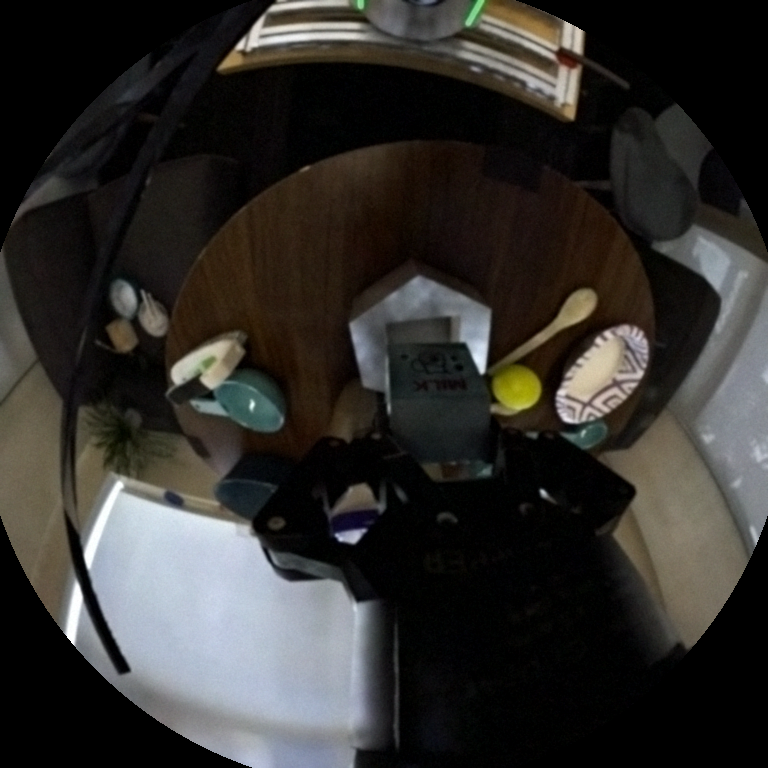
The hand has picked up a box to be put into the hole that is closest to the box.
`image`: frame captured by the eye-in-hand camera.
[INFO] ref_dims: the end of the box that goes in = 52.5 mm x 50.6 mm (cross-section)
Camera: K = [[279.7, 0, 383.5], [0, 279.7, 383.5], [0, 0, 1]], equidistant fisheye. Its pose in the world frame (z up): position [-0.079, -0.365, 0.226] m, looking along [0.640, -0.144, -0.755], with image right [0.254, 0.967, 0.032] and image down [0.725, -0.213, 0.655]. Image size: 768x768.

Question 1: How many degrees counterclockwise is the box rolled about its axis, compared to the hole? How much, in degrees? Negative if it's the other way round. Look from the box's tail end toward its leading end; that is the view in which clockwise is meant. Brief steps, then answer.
Across its leading end, its midline runs from [385, 372] to [459, 371]
Matched to the hole, that would run from [386, 376] to [460, 368]
So it's rolled about 7° clockwise
Answer: -7

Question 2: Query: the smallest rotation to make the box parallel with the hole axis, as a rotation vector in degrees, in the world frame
[0, 1, 0]

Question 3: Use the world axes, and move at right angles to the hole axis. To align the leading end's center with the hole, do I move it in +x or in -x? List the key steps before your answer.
Move right ≈ 4.1 mm, along [-0.02, 1.00, 0.00]
Move away from the camera ≈ 4.8 mm, along [1.00, 0.02, 0.00]
x: 4.1 × -0.02 + 4.8 × 1.0 = 4.7 mm
Answer: +x

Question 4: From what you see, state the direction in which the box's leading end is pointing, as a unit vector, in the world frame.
[0.01, 0.00, -1.00]

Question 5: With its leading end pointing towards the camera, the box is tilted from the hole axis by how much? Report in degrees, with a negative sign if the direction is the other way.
-1

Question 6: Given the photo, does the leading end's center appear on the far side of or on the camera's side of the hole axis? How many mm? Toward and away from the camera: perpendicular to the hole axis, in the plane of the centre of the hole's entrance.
Camera's side, 4.8 mm
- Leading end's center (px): [423, 372]
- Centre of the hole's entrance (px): [423, 350]
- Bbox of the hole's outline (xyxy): [382, 315, 460, 381]
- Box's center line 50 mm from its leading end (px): [435, 427]
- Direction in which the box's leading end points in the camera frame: [-0.03, -0.65, 0.76]
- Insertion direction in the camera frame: [-0.03, -0.66, 0.75]
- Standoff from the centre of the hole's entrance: 31.9 mm
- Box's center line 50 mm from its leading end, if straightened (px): [435, 427]
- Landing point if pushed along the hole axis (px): [417, 346]
